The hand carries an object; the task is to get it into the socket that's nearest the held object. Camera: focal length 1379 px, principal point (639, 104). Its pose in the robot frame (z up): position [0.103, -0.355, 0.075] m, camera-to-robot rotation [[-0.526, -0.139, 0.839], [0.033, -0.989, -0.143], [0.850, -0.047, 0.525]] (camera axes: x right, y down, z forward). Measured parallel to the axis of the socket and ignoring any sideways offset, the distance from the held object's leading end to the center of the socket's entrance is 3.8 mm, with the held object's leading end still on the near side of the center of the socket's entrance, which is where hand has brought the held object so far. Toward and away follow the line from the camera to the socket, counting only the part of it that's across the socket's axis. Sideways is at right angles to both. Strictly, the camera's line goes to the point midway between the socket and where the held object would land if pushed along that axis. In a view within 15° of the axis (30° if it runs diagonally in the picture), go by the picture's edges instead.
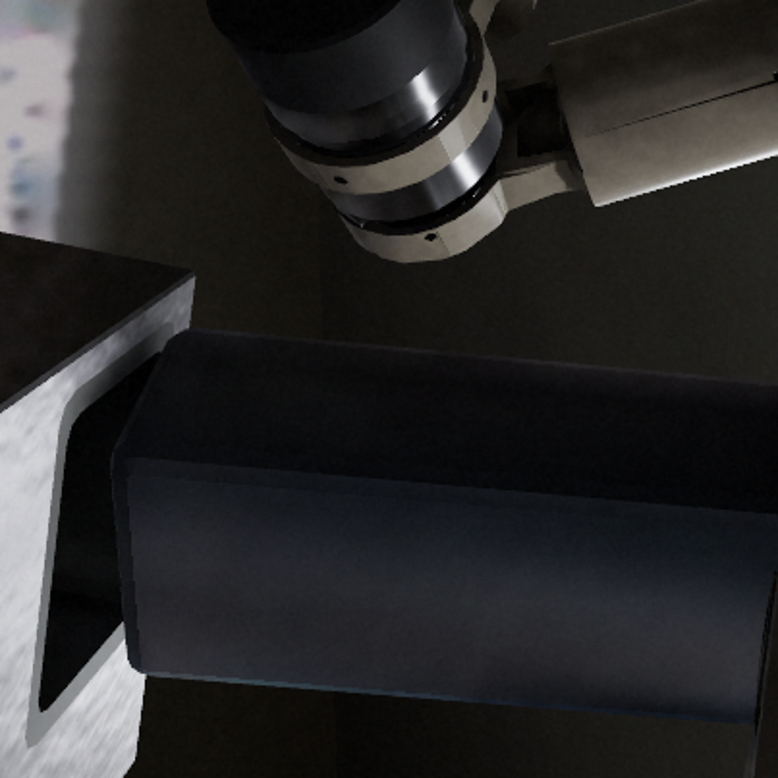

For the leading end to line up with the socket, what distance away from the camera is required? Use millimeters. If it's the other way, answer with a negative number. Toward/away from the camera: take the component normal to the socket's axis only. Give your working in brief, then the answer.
Leading end at (145, 497), socket at (104, 523)
Gap along the axis ≈ 3.8 mm
Pushed straight in, it lands at (118, 491)
Its miss has a component of 3.4 px away from the camera
Scale that way ≈ 2.55 px/mm
Offset = 3.4 / 2.55 = 1.3 mm
Final answer: -1.3
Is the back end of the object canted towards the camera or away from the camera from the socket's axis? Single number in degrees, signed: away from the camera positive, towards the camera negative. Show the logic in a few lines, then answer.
If it were straight, the object would be seen about 71° from end-on
It's seen about 75° from end-on
Its back end leans 75 - 71 = 4° away from the camera, so its leading end points towards the camera
Final answer: 4
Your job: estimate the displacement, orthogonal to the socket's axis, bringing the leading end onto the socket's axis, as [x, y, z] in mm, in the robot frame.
[-2.4, -3.2, -2.3]
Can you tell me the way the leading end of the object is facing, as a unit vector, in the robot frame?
[0.49, 0.08, -0.87]
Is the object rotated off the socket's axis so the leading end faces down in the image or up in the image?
down
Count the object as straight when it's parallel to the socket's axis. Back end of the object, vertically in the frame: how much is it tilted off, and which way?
7°, up
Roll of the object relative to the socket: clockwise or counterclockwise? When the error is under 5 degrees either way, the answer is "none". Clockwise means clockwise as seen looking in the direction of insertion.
counterclockwise
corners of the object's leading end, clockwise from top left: (168, 324), (179, 530), (121, 674), (102, 456)
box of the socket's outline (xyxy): [35, 344, 166, 723]
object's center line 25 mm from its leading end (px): (326, 513)
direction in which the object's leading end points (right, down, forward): [-0.99, -0.10, -0.05]
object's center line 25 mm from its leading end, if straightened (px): (319, 534)
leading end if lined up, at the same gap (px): (131, 529)
